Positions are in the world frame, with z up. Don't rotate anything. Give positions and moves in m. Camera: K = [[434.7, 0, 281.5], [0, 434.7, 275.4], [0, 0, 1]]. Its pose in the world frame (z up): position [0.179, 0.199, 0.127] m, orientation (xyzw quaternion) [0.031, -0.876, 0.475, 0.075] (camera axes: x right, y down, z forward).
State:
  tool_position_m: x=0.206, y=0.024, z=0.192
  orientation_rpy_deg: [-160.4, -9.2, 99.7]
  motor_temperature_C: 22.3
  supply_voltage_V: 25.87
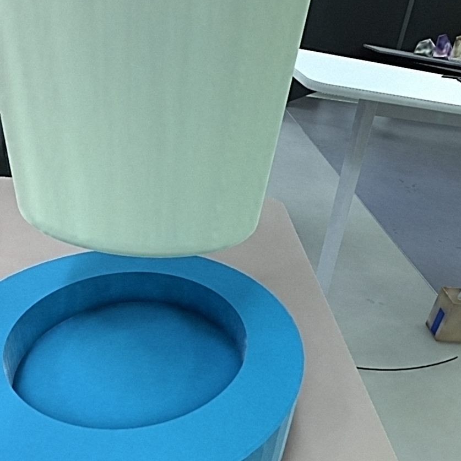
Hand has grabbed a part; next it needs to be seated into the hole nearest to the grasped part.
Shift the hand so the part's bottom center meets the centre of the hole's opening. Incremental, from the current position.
x=0.000, y=0.018, z=-0.033
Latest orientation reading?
[-160.4, -9.2, 99.7]
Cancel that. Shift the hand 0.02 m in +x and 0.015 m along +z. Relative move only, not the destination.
x=0.020, y=0.000, z=0.015
